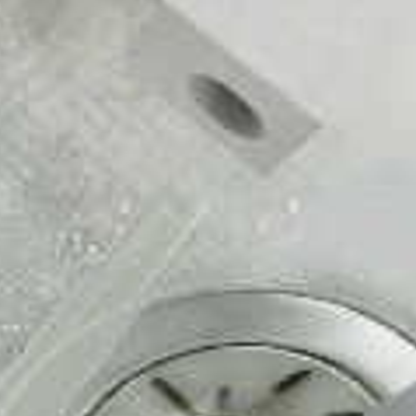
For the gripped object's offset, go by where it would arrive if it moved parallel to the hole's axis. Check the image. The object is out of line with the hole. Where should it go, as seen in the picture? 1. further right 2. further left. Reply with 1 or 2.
2

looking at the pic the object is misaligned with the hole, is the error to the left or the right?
to the right

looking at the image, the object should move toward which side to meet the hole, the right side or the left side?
the left side

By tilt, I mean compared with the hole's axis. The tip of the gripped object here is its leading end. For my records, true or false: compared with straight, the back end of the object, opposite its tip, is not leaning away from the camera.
True

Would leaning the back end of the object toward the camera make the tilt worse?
Yes
